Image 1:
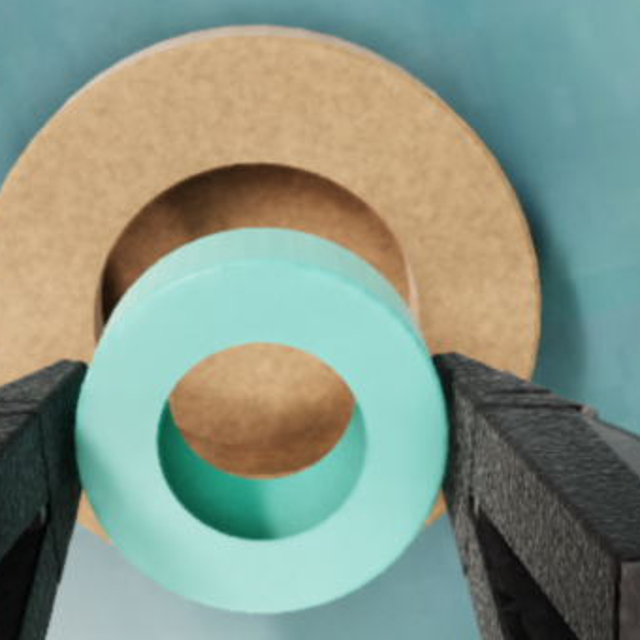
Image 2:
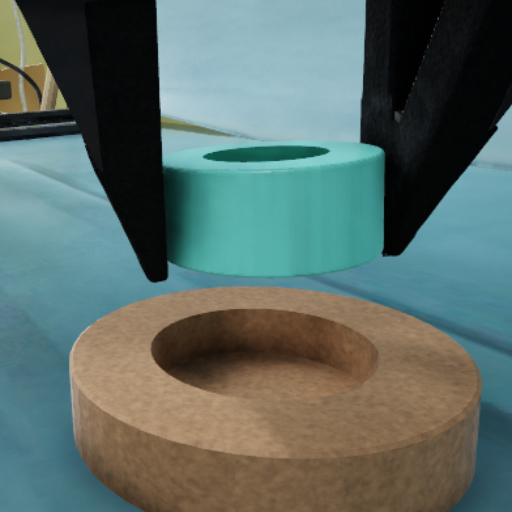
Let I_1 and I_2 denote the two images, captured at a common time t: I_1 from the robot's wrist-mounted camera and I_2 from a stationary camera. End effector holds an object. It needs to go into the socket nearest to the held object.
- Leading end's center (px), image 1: (261, 391)
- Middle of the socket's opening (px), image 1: (256, 323)
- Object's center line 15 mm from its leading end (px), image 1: (261, 431)
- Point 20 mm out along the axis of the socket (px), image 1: (258, 368)
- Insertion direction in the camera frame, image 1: [0.00, -0.25, 0.97]
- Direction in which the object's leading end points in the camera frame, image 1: [0.01, -0.22, 0.97]
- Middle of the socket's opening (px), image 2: (260, 347)
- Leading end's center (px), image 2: (266, 247)
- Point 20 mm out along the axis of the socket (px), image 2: (261, 256)
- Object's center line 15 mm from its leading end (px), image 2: (265, 173)
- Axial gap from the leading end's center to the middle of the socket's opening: 22.5 mm
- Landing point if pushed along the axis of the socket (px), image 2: (266, 351)
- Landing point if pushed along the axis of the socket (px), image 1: (259, 338)
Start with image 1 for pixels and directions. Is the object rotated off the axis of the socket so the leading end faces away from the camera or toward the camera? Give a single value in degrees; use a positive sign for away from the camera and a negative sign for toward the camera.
+1
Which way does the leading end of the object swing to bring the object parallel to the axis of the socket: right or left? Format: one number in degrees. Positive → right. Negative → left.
-1
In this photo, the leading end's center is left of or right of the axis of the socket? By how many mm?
Right, 0.3 mm
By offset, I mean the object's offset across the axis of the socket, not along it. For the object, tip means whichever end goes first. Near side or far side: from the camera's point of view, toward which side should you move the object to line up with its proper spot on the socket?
Near side
